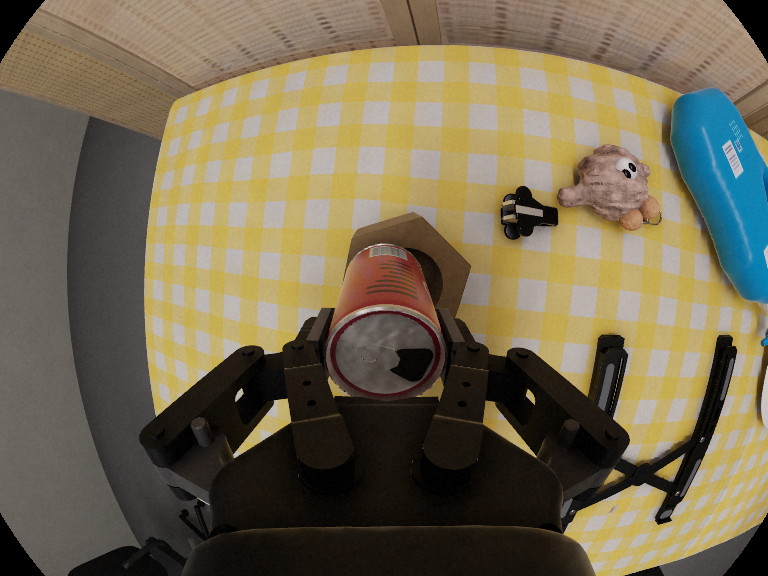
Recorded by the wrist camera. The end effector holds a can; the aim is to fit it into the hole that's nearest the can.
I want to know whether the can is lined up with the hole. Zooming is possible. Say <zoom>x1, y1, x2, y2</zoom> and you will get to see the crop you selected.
<zoom>280, 200, 470, 390</zoom>
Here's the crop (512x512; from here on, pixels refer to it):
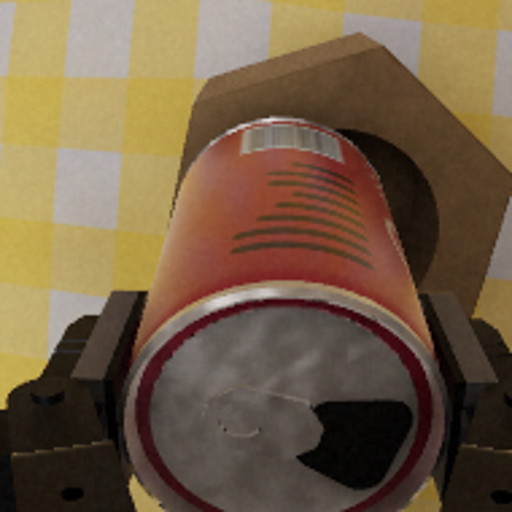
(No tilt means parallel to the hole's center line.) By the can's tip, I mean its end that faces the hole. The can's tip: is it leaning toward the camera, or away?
toward
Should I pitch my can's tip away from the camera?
Yes.
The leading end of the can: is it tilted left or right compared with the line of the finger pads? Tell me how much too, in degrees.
0.2° left
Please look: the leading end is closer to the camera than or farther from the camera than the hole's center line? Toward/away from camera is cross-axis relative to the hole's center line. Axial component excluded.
Closer
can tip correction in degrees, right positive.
-1.5
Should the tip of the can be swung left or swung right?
It should be swung left.
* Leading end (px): x=281, y=216
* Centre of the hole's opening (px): x=336, y=232
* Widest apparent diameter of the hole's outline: 208 px
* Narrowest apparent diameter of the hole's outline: 198 px
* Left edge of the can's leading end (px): x=179, y=231
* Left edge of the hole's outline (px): x=233, y=248
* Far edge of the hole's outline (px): x=350, y=326
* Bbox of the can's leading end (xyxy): [177, 116, 384, 307]
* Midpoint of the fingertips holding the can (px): x=282, y=348
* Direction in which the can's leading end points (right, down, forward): [0.00, -0.41, 0.91]
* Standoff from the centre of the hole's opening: 0.0062 m
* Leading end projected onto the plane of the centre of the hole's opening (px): x=280, y=209
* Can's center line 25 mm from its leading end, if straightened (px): x=282, y=248
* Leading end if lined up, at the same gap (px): x=338, y=239
